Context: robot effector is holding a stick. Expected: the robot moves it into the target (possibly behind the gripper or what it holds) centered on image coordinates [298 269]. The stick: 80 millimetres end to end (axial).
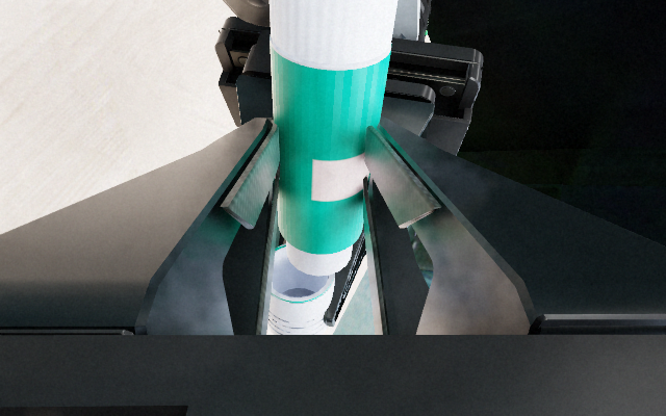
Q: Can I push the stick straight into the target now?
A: Not yet. Move the stick 6.6 mm left and 2.6 mm away from the camera. Then push it straight in.

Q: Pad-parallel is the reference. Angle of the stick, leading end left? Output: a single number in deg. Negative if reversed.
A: 1.0
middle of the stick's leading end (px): (319, 248)
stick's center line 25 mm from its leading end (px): (322, 189)
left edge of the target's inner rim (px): (265, 269)
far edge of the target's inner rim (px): (299, 244)
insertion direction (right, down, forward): [-0.05, 0.68, 0.73]
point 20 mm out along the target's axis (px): (297, 231)
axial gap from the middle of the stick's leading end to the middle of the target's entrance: 14.8 mm
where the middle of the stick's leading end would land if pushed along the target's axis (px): (317, 276)
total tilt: 0.9°
